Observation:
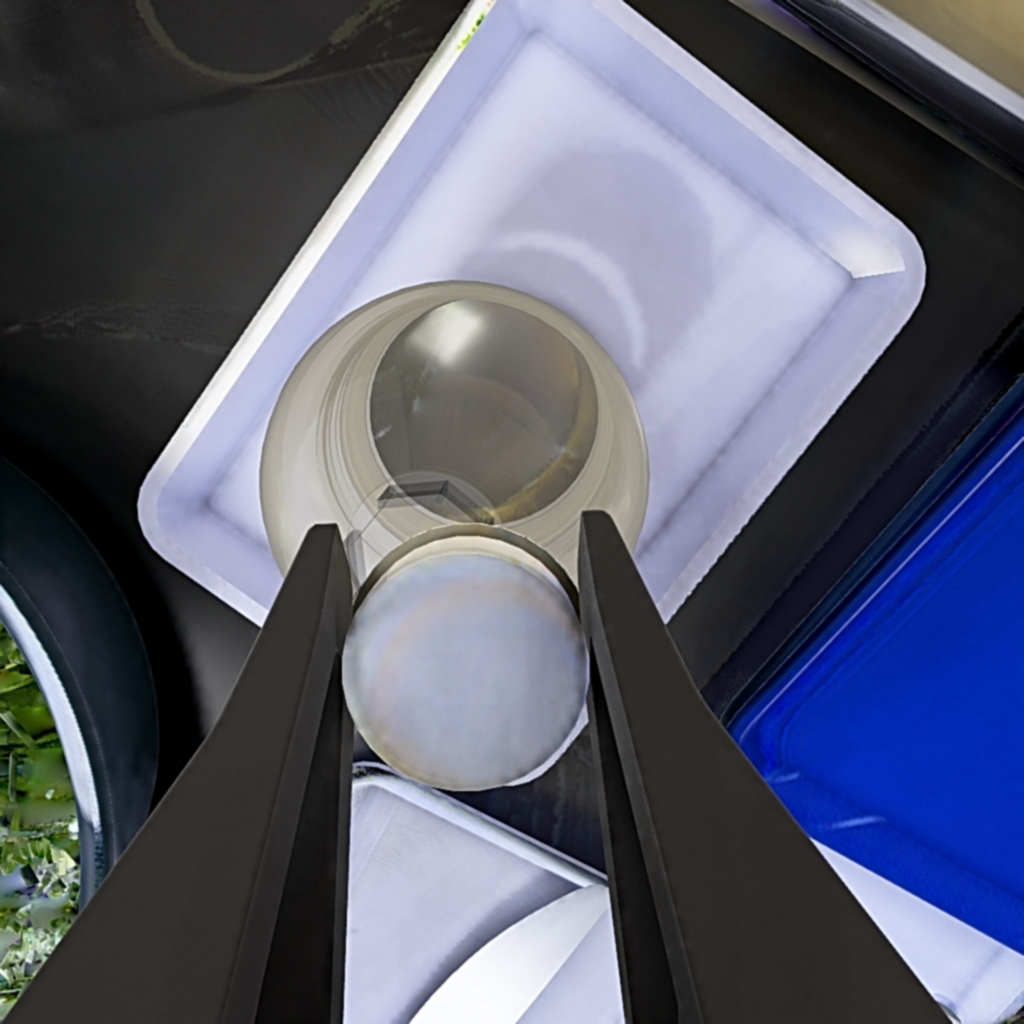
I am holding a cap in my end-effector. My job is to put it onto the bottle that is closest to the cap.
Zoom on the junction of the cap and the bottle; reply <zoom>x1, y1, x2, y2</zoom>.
<zoom>260, 380, 740, 860</zoom>
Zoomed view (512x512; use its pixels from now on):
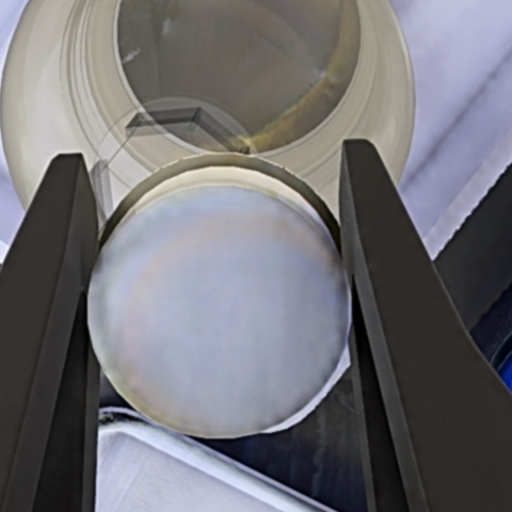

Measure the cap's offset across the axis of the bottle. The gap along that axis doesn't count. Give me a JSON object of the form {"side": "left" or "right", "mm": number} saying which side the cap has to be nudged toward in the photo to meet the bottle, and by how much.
{"side": "left", "mm": 10}

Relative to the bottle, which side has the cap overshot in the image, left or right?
Right

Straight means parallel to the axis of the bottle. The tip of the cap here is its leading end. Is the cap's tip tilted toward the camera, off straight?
No.

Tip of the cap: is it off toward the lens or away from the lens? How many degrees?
Away from the lens, 6.3°

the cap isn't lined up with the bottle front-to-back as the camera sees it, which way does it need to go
forward, toward the camera

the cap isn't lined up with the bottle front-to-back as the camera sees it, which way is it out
back, away from the camera

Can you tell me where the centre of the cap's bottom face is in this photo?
[222, 280]

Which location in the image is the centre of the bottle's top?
[168, 205]

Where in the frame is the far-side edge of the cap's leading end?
[188, 402]

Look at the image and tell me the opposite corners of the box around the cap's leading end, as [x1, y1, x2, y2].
[94, 152, 351, 406]

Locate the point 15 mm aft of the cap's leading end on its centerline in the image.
[219, 306]

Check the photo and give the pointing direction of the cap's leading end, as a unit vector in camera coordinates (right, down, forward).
[-0.02, -0.07, 1.00]

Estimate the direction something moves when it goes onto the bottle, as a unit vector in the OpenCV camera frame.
[0.01, -0.18, 0.98]

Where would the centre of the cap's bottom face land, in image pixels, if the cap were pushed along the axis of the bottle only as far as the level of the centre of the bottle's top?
[230, 236]

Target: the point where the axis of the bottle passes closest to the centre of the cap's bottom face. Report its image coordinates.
[151, 245]
